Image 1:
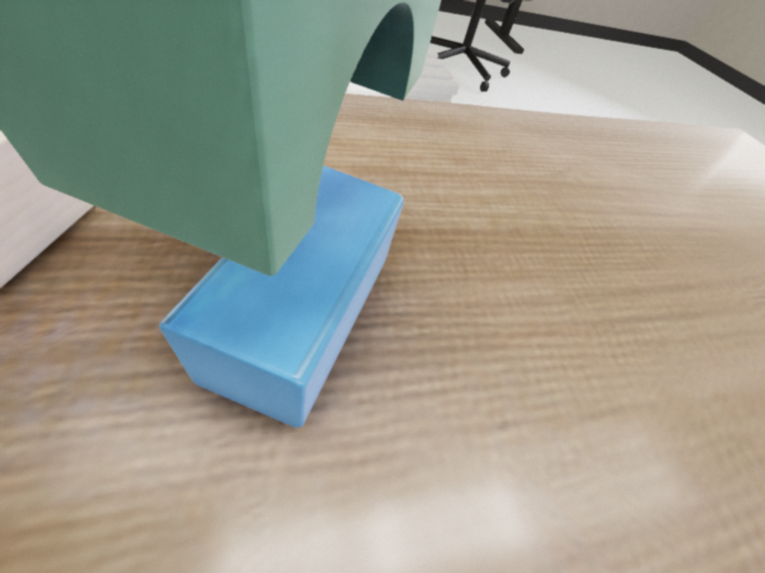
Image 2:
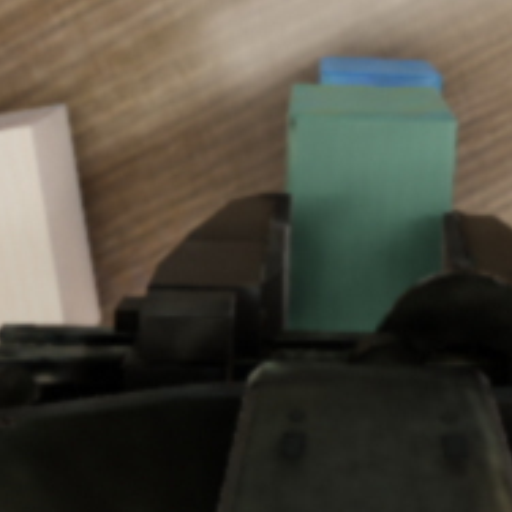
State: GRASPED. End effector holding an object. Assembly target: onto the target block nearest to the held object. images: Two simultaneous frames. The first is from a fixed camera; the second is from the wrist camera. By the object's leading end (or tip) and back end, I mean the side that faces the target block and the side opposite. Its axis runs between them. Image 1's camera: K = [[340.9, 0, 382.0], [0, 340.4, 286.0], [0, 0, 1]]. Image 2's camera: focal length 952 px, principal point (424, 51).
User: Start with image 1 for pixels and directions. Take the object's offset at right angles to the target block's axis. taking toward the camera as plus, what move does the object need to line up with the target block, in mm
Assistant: +3.1 mm
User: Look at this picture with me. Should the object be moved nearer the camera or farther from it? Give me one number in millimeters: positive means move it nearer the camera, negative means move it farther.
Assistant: +3.1 mm
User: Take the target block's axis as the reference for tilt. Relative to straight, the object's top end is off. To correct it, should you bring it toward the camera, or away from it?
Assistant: away
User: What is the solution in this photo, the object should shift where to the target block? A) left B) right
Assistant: B
